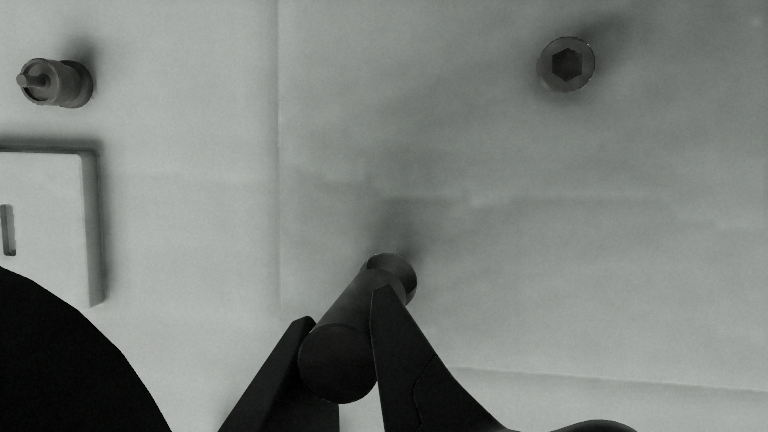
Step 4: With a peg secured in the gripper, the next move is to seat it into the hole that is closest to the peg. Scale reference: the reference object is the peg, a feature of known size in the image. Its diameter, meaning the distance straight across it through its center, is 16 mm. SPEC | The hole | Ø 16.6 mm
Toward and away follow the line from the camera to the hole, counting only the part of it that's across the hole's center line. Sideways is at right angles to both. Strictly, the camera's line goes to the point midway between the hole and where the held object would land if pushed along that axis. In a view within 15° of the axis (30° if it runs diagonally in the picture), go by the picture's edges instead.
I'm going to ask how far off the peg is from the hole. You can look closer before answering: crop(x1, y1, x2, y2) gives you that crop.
crop(270, 190, 450, 370)
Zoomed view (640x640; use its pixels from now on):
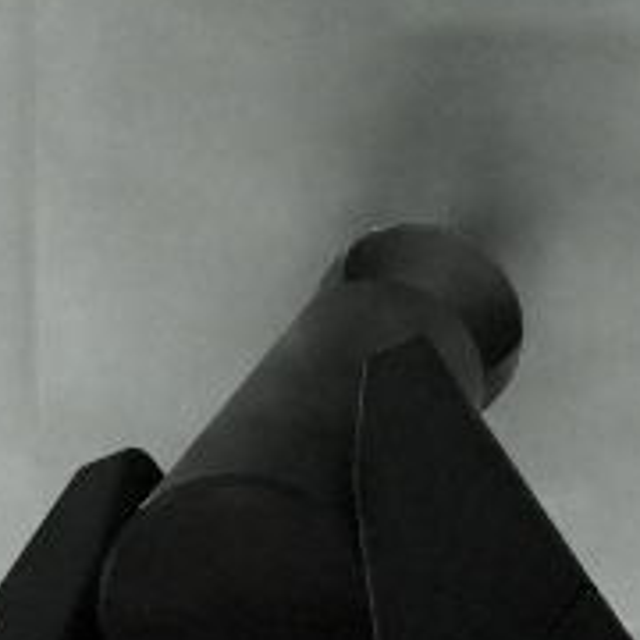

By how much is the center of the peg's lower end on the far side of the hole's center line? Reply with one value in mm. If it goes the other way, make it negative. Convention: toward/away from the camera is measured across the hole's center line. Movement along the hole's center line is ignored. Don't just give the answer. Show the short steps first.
Leading end at [380, 381], hole at [416, 327]
Gap along the axis ≈ 9.2 mm
Pushed straight in, it lands at [398, 348]
Its miss has a component of 27.6 px farther from the camera
Scale that way ≈ 12.04 px/mm
Offset = 27.6 / 12.04 = 2.3 mm
=> +2.3

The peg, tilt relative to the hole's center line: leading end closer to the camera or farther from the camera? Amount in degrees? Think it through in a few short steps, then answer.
If it were straight, the peg would be seen about 19° from end-on
It's seen about 17° from end-on
Its back end leans 19 - 17 = 2° closer to the camera, so its leading end points farther from the camera
=> farther, 2°

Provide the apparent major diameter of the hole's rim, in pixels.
212 px

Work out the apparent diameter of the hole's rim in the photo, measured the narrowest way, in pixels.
201 px

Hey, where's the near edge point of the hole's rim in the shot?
[467, 237]

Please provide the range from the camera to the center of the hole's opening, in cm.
17.3 cm
